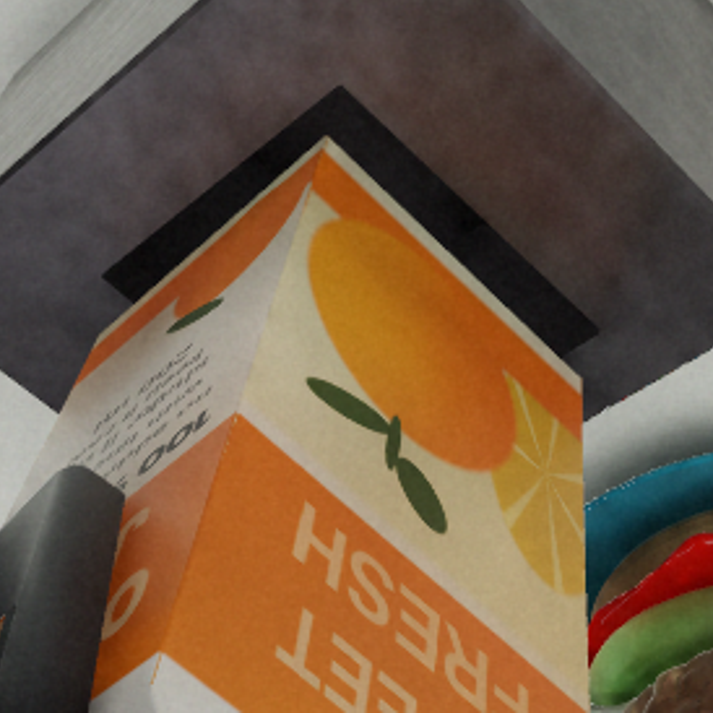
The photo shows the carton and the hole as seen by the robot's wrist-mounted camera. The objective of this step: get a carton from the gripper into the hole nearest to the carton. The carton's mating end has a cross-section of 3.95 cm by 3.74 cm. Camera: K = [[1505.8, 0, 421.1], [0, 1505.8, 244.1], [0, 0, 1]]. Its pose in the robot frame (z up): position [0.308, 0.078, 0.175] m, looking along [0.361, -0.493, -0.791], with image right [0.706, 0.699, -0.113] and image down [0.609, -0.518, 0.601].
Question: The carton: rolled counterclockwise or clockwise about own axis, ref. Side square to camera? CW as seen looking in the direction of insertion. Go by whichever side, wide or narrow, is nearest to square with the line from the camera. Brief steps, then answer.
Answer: Across its leading end, its midline runs from (206, 240) to (460, 467)
Square to the camera, that would run from (163, 315) to (511, 399)
So it's rolled about 33° clockwise
Answer: clockwise
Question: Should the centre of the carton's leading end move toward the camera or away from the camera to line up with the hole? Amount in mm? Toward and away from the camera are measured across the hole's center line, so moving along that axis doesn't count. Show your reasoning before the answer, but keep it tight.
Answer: Leading end at (337, 357), hole at (348, 303)
Gap along the axis ≈ 5.7 mm
Pushed straight in, it lands at (345, 324)
Its miss has a component of 20.9 px away from the camera
Scale that way ≈ 6.76 px/mm
Offset = 20.9 / 6.76 = 3.1 mm
Answer: toward, 3.1 mm
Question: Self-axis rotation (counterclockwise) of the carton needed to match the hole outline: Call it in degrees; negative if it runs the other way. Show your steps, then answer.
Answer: Across its leading end, its midline runs from (206, 240) to (460, 467)
Matched to the hole, that would run from (209, 237) to (457, 469)
So it's rolled about 1° counterclockwise
Answer: -1
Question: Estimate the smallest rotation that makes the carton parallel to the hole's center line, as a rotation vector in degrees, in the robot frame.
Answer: [7, 5, 0]
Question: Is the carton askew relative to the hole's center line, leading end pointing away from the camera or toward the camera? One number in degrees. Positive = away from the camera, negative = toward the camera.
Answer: 8
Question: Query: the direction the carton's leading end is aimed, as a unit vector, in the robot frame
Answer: [0.08, -0.12, -0.99]
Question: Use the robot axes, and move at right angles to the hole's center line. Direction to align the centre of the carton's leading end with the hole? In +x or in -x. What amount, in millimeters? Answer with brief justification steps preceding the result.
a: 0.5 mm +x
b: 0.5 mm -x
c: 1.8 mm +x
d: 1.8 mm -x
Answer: Move right ≈ -0.2 mm, along [0.84, 0.54, 0.00]
Move away from the camera ≈ -3.1 mm, along [0.54, -0.84, 0.00]
x: -0.2 × 0.84 + -3.1 × 0.54 = -1.8 mm
Answer: d
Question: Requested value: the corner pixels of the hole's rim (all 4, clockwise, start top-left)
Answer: (98, 275), (340, 84), (603, 332), (354, 482)
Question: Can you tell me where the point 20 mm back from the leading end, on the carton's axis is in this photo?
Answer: (310, 469)
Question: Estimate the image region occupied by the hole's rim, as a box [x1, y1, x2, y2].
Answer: [98, 84, 603, 482]
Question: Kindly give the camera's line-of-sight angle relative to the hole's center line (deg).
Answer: 40 degrees
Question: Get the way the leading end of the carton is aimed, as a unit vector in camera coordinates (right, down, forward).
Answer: [0.09, -0.48, 0.87]
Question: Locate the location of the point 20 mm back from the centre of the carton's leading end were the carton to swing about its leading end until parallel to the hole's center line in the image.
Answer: (306, 491)
